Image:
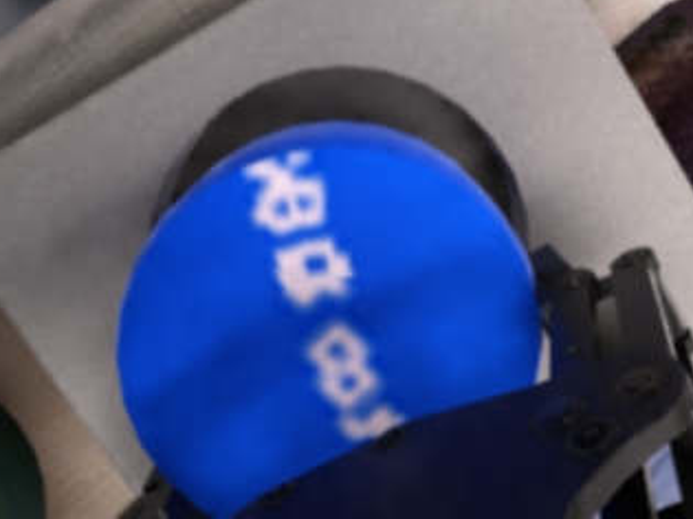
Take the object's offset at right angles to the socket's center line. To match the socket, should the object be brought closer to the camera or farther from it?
Closer
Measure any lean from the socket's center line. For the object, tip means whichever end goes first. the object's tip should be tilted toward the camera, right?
no
